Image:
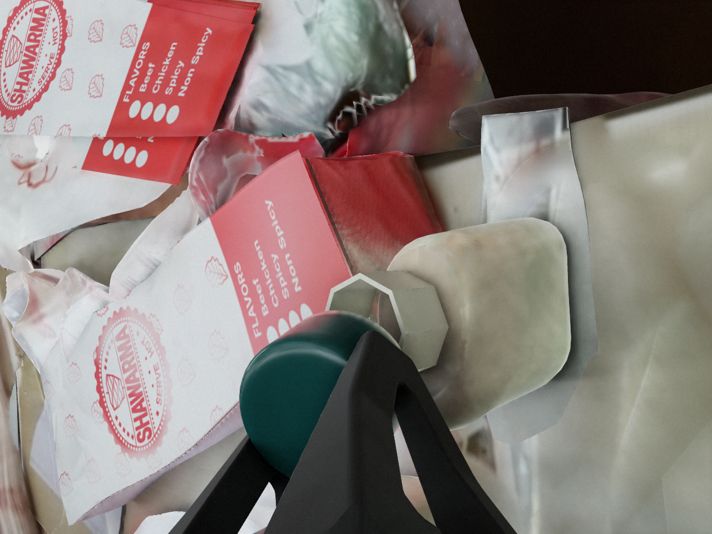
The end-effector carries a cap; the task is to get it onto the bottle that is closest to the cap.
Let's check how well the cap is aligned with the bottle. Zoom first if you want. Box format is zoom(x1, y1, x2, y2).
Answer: zoom(240, 234, 540, 534)
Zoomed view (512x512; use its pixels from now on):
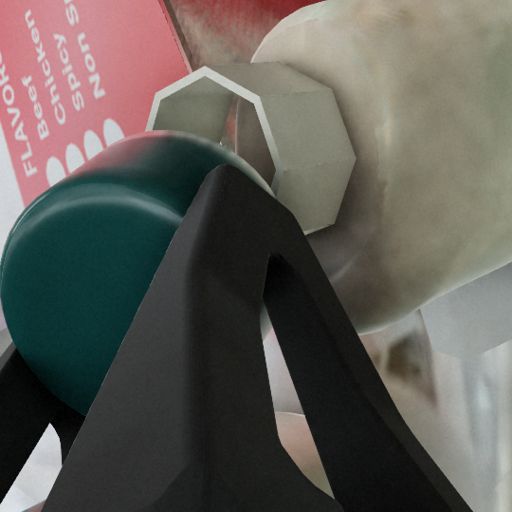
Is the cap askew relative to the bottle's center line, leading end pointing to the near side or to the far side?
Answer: far side
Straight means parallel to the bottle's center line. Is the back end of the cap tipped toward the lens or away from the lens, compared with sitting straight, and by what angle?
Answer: Toward the lens, 19°
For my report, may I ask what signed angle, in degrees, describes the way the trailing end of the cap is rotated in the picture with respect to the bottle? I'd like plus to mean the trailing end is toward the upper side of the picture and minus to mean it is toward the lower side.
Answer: -15°
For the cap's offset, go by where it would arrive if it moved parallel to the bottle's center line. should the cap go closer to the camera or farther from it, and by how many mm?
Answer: farther from the camera, 1.4 mm
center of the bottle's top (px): [206, 164]
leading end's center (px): [176, 247]
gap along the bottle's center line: 11.1 mm
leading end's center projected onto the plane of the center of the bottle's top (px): [226, 236]
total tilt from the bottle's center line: 24°
